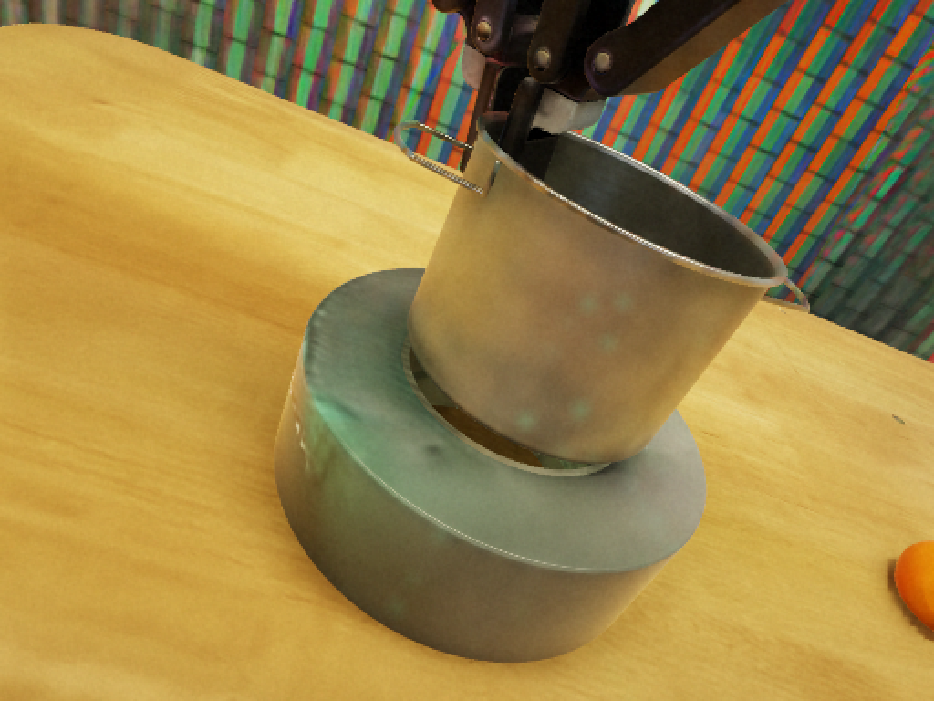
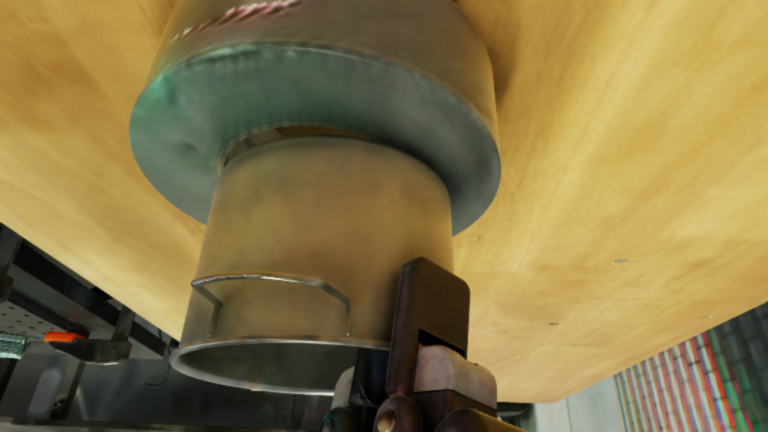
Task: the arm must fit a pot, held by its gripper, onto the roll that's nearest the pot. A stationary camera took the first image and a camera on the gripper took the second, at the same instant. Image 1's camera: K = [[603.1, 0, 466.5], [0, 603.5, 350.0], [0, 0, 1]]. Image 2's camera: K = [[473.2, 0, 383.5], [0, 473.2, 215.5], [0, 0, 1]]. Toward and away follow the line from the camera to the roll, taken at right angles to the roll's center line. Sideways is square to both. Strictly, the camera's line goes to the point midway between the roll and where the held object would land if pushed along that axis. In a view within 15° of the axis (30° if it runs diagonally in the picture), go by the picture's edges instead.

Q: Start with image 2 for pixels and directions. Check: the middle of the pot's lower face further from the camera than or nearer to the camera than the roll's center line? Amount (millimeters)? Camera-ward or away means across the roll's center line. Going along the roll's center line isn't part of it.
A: 2 mm further
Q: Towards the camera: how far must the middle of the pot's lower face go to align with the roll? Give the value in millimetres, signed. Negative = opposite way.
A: 2
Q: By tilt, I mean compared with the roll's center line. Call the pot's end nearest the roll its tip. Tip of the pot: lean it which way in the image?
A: Right
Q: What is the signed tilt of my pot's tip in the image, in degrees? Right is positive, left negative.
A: -2°
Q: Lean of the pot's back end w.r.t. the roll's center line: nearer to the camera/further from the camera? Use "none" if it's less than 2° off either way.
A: none
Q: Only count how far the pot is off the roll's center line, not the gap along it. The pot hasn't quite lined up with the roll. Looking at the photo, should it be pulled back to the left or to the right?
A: It should be pulled back to the left.
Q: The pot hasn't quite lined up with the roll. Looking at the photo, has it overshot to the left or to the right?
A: It has overshot to the right.
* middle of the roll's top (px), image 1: (516, 383)
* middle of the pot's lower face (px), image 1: (529, 369)
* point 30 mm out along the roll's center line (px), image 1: (555, 311)
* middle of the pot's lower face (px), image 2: (335, 199)
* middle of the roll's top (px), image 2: (320, 187)
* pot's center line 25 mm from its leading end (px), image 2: (331, 256)
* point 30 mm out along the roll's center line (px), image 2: (311, 255)
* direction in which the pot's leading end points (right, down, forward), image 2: [0.02, -0.88, 0.47]
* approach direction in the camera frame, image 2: [0.04, -0.87, 0.49]
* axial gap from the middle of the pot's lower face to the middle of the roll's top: 3 mm
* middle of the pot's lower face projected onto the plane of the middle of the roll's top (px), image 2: (336, 192)
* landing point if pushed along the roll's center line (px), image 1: (525, 376)
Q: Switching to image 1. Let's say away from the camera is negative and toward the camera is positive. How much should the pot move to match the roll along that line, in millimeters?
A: +7 mm
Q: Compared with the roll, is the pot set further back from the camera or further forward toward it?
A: Further back
